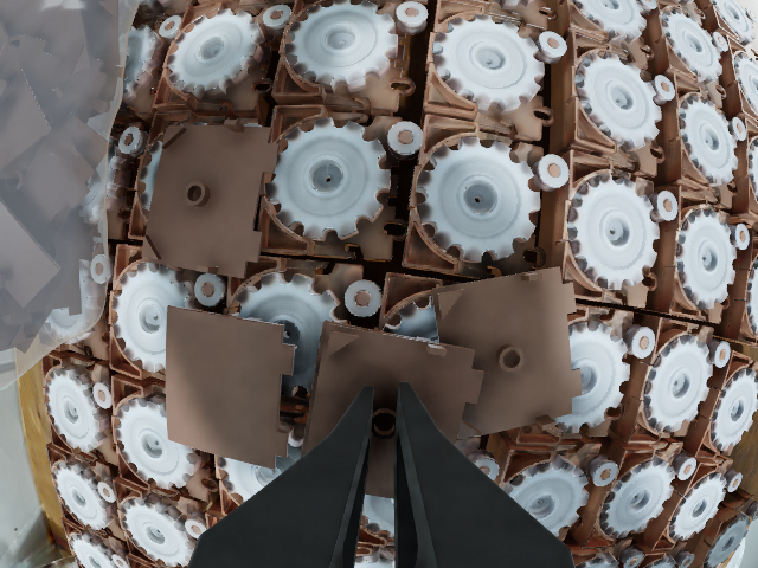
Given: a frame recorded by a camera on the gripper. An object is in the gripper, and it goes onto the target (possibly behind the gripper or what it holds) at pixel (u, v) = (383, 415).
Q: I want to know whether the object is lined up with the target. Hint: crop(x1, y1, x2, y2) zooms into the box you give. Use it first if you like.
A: crop(270, 228, 610, 568)
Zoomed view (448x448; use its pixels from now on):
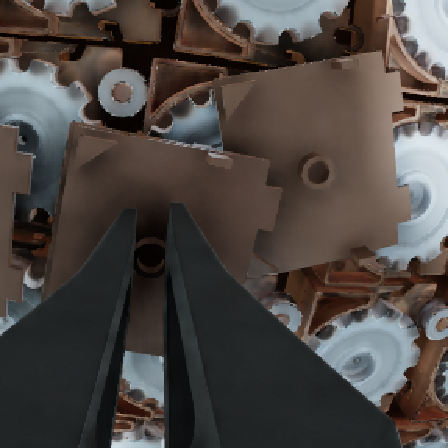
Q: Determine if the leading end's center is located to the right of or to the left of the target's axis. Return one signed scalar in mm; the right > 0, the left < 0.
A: 2.9
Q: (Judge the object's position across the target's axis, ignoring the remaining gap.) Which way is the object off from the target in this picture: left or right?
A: right
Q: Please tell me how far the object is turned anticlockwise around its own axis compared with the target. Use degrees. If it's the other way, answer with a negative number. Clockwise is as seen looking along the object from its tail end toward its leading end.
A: 1
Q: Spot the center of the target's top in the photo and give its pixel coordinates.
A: (149, 246)
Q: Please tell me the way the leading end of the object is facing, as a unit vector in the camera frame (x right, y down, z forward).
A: [0.02, 0.04, 1.00]
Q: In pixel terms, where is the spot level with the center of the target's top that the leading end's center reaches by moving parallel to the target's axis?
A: (160, 246)
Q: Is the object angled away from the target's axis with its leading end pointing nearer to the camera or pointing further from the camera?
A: Further
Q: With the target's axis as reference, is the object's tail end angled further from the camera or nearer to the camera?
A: Nearer
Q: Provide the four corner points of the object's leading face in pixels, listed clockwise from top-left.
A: (76, 124), (285, 162), (235, 362), (43, 330)
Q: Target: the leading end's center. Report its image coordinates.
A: (160, 254)
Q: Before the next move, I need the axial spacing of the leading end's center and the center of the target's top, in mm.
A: 5.5
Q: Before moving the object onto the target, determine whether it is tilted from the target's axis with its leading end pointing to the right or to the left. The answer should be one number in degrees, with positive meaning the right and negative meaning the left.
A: -1
